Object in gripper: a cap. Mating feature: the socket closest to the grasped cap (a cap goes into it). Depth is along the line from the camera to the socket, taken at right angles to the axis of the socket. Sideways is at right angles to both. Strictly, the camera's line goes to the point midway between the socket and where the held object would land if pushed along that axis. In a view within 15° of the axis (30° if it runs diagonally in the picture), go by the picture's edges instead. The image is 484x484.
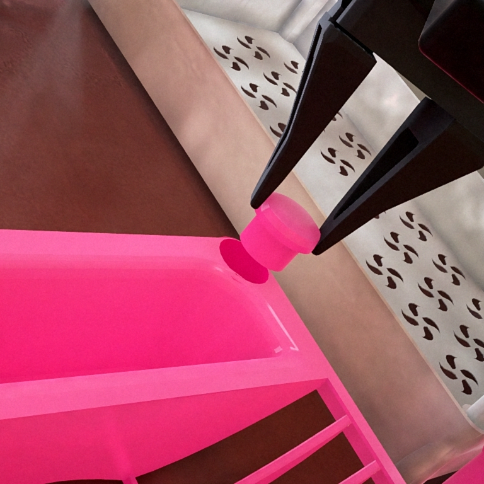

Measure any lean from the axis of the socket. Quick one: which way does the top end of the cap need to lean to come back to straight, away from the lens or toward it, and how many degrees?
Toward the lens, 6°

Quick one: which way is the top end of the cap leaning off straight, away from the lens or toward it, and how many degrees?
Away from the lens, 6°

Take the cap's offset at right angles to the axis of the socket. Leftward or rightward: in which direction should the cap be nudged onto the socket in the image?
Leftward

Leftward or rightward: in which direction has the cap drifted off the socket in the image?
Rightward

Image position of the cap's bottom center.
(262, 251)

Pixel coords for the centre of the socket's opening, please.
(244, 261)

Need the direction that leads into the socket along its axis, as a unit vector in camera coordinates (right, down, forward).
[-0.57, 0.66, 0.49]

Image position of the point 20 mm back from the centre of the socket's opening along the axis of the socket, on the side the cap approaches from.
(273, 228)

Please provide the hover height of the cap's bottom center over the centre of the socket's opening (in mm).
8.7 mm

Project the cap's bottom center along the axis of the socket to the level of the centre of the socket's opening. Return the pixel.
(249, 265)
